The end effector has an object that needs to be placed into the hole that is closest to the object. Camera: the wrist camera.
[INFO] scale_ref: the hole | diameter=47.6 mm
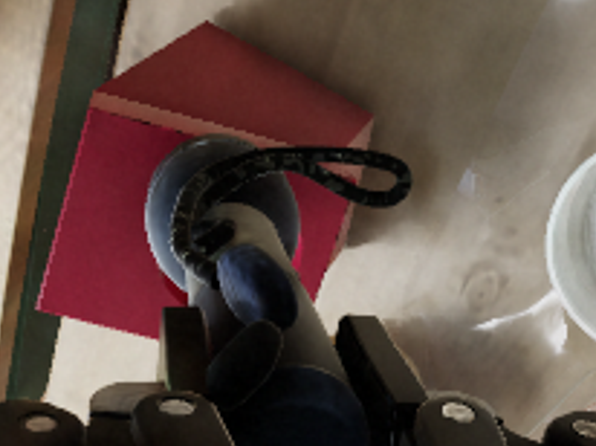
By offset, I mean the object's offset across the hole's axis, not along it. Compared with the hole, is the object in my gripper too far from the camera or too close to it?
It's too close to the camera.
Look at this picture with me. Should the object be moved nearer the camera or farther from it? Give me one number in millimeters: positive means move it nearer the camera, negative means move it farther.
-20.5 mm
